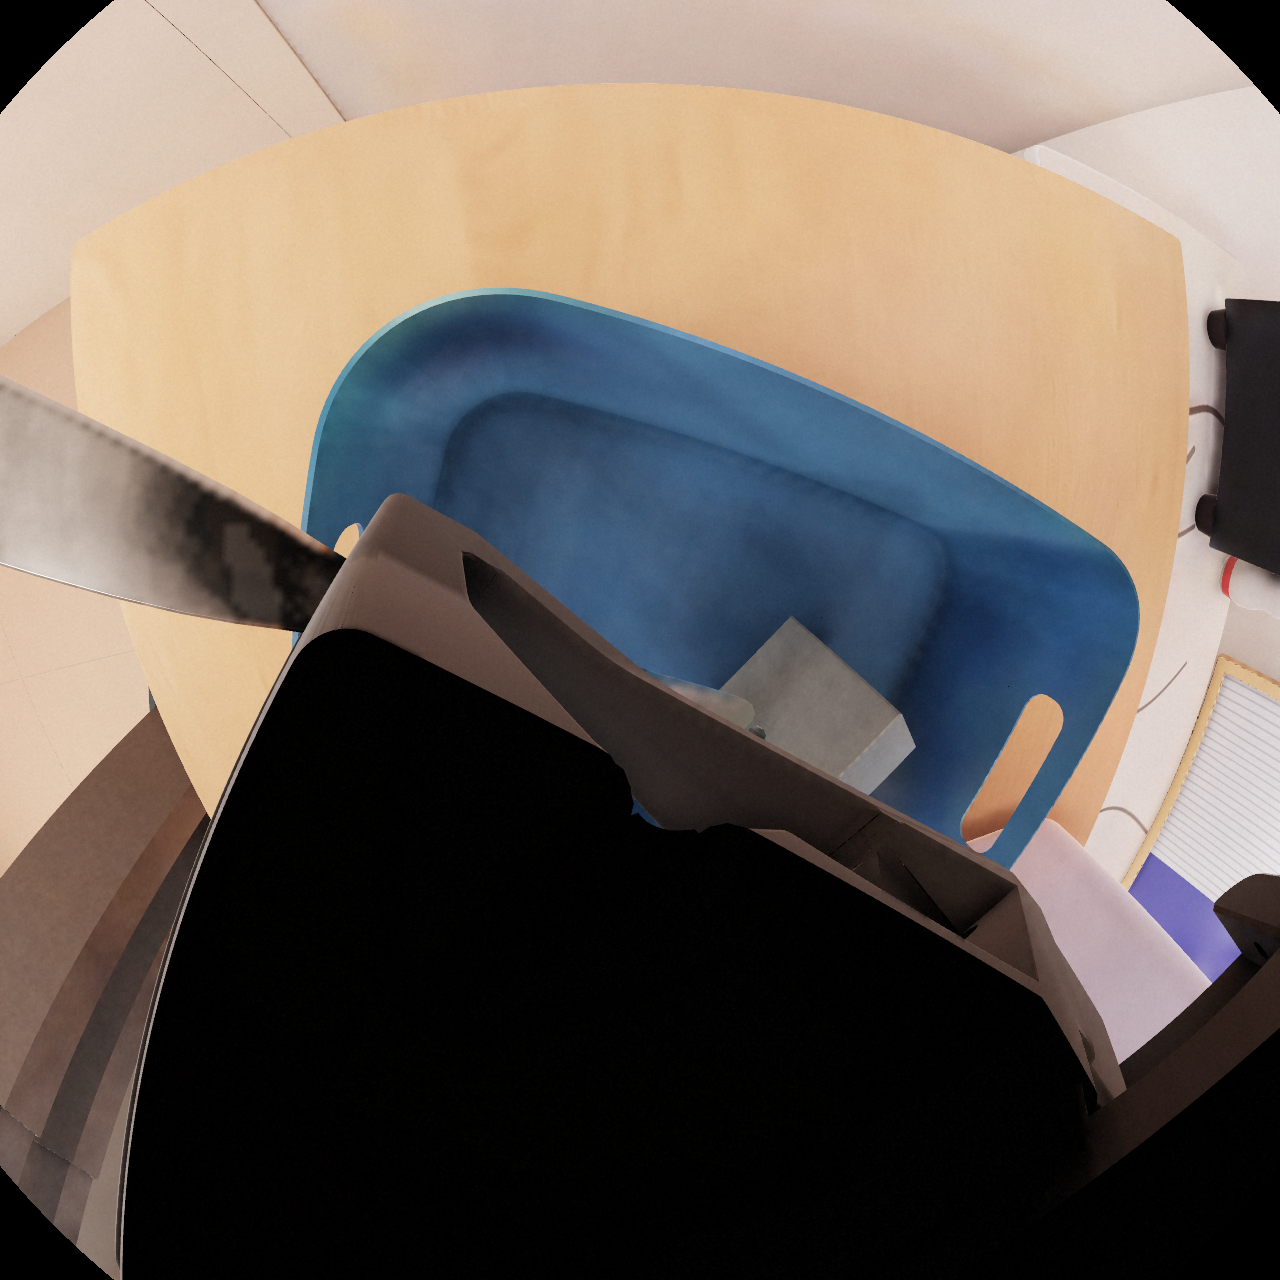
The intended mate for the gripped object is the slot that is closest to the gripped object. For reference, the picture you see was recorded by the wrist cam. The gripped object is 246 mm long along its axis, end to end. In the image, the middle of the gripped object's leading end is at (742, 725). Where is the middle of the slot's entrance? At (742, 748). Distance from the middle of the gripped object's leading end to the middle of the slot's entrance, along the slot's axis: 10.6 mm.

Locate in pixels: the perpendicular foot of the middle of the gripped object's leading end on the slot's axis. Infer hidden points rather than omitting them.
(728, 740)
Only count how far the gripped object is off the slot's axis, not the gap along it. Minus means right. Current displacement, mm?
-4 mm
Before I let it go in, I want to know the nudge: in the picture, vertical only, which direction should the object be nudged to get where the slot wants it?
Down
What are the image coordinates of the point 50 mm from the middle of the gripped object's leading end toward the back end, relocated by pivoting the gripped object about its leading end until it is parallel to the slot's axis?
(649, 660)
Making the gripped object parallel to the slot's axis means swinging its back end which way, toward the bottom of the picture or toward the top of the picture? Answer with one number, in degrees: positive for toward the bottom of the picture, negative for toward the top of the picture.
-9
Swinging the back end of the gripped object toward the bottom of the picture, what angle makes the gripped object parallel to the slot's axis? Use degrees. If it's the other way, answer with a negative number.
-9
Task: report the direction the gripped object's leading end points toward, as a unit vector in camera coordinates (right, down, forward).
[0.53, 0.24, 0.82]
